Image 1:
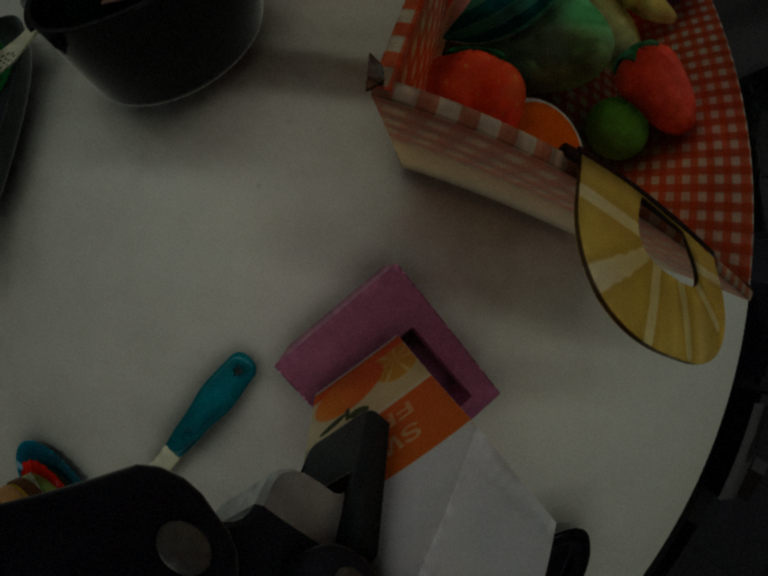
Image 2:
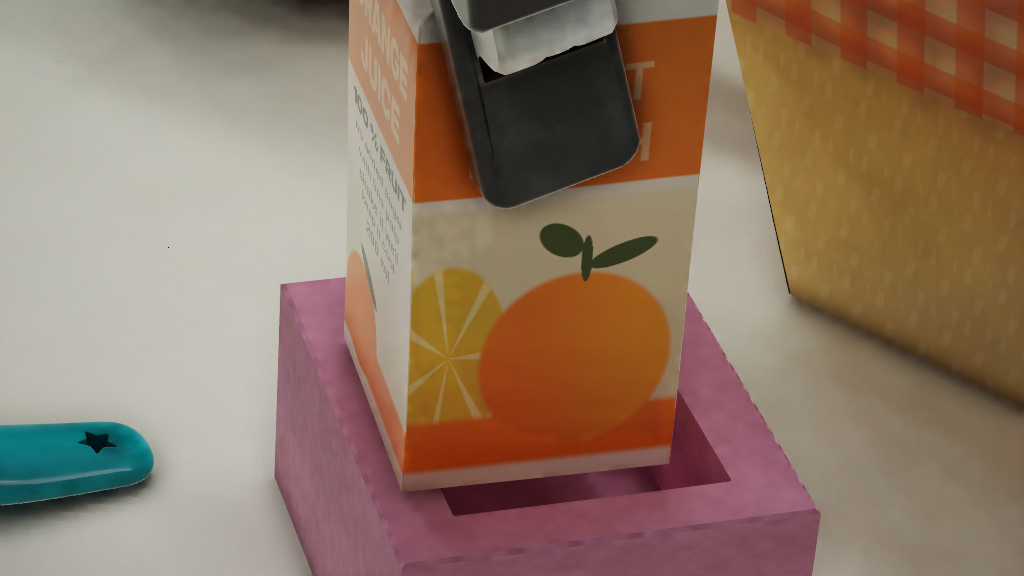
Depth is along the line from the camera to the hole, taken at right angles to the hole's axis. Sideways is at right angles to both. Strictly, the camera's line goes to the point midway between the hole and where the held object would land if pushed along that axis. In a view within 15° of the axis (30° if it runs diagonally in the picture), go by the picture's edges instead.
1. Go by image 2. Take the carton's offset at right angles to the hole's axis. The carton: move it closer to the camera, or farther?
Closer
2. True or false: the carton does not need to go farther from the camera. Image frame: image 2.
True
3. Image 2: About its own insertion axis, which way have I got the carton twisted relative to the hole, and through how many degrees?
Clockwise, through 2 degrees.
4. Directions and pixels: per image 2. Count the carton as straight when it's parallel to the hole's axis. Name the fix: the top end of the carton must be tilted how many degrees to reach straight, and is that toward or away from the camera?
2 degrees away from the camera
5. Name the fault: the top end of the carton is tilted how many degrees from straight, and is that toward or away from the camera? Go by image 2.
2 degrees toward the camera
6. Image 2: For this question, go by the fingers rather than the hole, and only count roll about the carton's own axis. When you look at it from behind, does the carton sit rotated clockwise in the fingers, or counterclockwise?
clockwise
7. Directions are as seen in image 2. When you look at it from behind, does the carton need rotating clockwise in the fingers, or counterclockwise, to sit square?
counterclockwise
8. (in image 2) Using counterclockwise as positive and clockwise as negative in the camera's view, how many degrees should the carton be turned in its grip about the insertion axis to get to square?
+6°
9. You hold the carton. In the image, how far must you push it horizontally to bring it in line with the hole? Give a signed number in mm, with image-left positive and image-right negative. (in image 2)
-7 mm
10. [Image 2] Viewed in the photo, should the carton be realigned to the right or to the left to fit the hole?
Right
